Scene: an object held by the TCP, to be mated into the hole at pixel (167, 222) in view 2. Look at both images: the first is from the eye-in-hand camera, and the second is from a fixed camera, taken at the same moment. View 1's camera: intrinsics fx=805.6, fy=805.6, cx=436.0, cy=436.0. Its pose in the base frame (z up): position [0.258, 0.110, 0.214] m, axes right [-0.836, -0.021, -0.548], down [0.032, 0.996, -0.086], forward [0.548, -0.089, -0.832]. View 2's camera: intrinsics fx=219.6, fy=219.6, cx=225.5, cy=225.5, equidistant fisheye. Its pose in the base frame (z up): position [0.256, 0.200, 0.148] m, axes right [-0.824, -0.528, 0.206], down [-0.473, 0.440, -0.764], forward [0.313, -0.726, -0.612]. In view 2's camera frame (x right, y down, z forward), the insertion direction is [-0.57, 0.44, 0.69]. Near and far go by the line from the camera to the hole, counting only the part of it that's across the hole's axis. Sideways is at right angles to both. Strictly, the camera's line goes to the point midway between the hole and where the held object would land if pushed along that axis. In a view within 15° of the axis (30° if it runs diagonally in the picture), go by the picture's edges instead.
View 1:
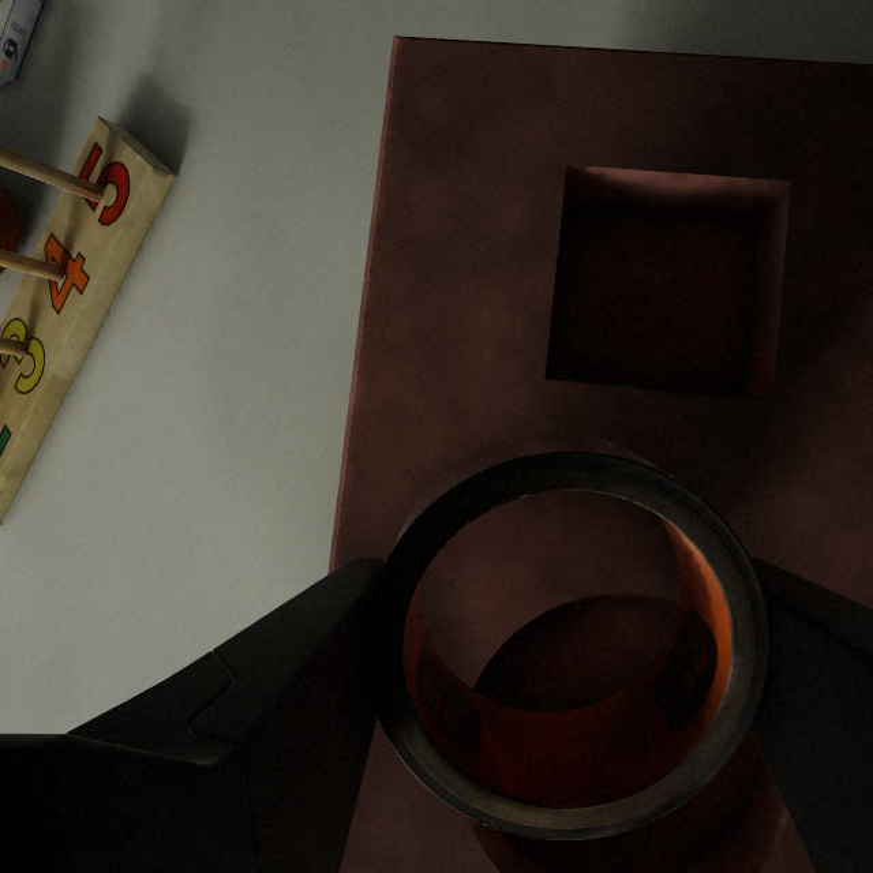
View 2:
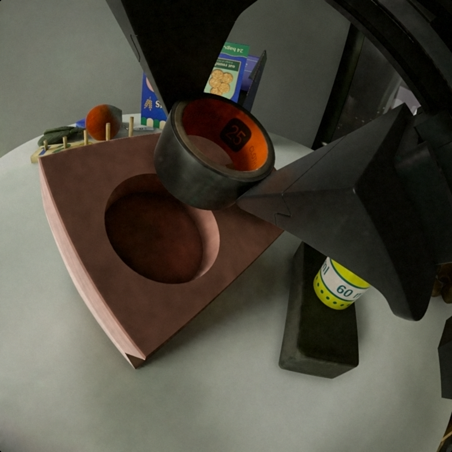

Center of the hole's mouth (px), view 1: (624, 759)
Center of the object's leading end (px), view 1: (548, 588)
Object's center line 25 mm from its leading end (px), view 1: (568, 650)
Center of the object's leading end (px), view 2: (202, 166)
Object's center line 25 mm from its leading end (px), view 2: (228, 132)
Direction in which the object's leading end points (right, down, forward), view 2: [-0.49, 0.33, 0.81]
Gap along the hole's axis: 11.5 mm
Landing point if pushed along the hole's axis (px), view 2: (190, 180)
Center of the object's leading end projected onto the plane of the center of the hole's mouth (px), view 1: (544, 581)

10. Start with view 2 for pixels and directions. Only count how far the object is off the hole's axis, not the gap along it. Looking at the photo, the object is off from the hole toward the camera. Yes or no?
No

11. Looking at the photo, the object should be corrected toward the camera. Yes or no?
Yes

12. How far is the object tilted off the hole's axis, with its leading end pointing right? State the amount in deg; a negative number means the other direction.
1

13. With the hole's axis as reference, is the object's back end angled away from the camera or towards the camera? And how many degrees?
Towards, 11°

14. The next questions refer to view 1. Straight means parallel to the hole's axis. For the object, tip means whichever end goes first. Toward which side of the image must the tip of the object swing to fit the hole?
Right

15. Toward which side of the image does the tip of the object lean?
Left
